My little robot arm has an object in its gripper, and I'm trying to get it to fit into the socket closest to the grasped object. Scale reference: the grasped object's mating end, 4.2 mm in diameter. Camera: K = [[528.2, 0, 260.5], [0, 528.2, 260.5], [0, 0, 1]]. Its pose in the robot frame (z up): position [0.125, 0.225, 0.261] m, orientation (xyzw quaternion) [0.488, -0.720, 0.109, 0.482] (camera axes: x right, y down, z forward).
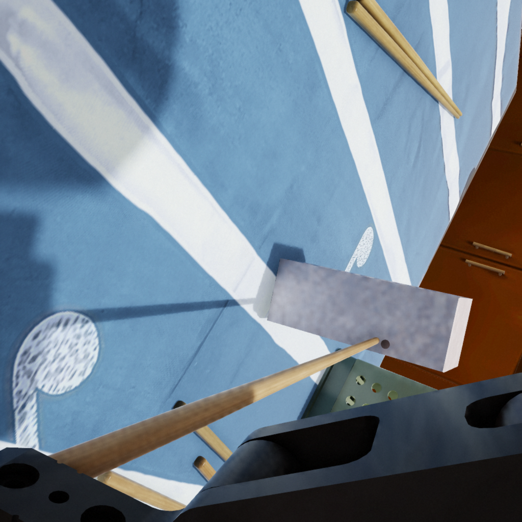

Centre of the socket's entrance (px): (385, 344)
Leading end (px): (377, 339)
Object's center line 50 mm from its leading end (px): (344, 353)
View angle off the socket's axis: 18°
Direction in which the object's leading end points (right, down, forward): [0.50, 0.00, 0.86]
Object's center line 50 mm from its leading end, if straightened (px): (343, 344)
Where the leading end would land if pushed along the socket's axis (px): (377, 339)

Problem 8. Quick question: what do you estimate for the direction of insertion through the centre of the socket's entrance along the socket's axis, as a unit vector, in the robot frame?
[-0.60, -0.80, 0.00]

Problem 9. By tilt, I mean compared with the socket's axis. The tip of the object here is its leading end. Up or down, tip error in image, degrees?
Up 5°

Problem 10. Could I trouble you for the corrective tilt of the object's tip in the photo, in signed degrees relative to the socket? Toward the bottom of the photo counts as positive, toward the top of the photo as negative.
+5°

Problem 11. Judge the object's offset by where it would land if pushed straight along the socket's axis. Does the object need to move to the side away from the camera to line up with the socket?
No

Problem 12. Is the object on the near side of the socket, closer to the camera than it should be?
No

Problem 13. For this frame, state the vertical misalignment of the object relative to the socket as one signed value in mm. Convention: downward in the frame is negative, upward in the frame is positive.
+3 mm

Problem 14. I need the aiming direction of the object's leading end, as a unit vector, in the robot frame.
[-0.54, -0.84, -0.04]
